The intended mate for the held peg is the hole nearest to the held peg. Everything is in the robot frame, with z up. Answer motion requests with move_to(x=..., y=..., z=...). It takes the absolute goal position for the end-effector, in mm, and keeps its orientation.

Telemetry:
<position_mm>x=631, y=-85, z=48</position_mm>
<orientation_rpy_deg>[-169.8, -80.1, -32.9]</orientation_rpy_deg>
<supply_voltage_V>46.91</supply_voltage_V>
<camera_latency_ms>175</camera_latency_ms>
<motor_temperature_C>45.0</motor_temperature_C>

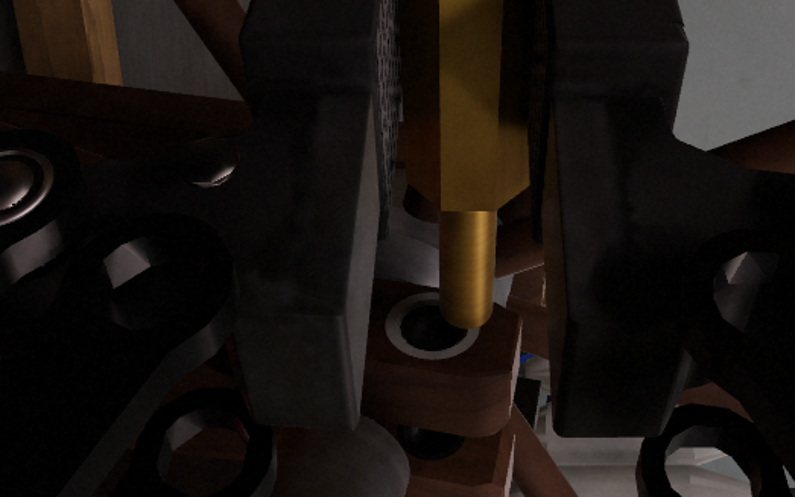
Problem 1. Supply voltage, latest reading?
46.91 V
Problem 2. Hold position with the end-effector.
move_to(x=631, y=-85, z=48)
